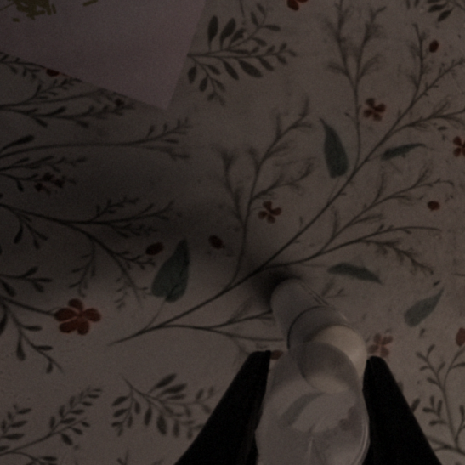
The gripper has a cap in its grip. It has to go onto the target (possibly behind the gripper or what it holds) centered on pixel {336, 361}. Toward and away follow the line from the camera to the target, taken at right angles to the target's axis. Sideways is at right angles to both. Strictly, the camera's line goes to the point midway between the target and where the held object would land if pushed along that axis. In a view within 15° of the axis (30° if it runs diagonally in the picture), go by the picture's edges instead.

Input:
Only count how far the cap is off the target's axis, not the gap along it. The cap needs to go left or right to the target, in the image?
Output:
Right
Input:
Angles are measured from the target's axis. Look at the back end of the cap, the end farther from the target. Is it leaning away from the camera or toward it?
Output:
Toward it
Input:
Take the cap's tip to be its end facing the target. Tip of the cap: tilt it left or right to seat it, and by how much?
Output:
Left by 9°
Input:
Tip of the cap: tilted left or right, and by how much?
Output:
Right by 9°
